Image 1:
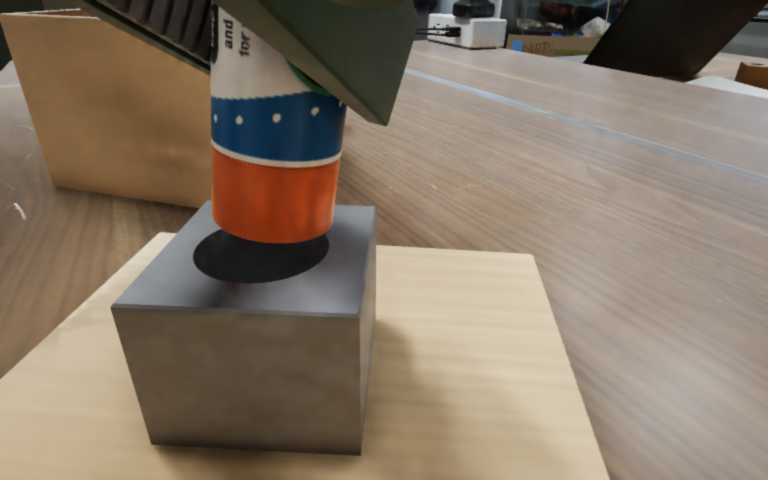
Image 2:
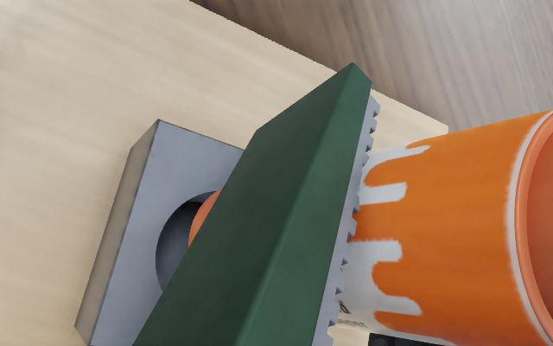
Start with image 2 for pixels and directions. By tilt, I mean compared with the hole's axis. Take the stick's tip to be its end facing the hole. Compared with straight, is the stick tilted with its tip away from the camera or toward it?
It's tilted with its tip toward the camera.
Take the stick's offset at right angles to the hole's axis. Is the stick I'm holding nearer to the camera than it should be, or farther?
It's farther than it should be.
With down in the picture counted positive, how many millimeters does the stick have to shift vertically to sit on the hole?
2.7 mm
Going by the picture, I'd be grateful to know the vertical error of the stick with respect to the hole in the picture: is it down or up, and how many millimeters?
Up, 2.7 mm
